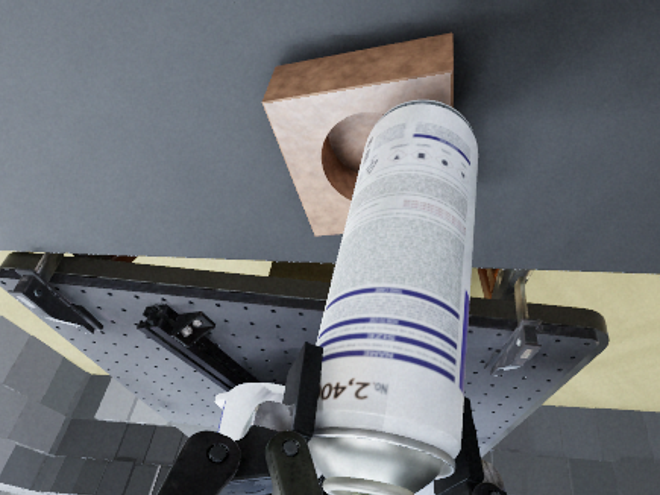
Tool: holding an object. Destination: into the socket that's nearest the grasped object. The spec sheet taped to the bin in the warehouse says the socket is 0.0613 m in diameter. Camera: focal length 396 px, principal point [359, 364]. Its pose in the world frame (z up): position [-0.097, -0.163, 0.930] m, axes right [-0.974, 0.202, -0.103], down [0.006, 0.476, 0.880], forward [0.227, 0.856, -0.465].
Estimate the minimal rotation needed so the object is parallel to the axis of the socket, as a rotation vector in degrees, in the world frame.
[1, -4, 0]
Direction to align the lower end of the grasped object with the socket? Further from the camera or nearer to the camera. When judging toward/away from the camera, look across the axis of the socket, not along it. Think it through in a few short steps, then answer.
Leading end at [420, 154], socket at [371, 164]
Gap along the axis ≈ 16.2 mm
Pushed straight in, it lands at [421, 136]
Its miss has a component of 31.1 px nearer to the camera
Scale that way ≈ 1.62 px/mm
Offset = 31.1 / 1.62 = 19.2 mm
Answer: Further
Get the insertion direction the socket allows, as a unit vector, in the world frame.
[0.00, 0.00, -1.00]
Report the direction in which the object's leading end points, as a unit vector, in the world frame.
[-0.07, -0.02, -1.00]
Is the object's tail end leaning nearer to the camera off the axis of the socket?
No
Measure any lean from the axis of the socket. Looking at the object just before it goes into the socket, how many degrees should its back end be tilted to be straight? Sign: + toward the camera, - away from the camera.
+2°
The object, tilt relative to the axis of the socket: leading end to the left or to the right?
Right
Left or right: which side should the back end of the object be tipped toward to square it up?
Right
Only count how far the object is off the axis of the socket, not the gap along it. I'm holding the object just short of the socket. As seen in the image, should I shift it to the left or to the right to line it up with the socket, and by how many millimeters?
To the left, 27.8 mm
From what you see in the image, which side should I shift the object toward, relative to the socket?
The left
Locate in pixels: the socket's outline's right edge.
[421, 167]
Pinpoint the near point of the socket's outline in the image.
[373, 112]
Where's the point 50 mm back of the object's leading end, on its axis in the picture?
[410, 222]
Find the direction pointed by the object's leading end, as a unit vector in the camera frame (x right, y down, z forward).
[0.17, -0.89, 0.43]
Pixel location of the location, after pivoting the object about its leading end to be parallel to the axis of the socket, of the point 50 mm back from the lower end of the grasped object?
[417, 220]
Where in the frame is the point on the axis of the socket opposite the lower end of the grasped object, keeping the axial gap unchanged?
[368, 181]
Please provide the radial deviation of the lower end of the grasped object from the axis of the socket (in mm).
33.8 mm
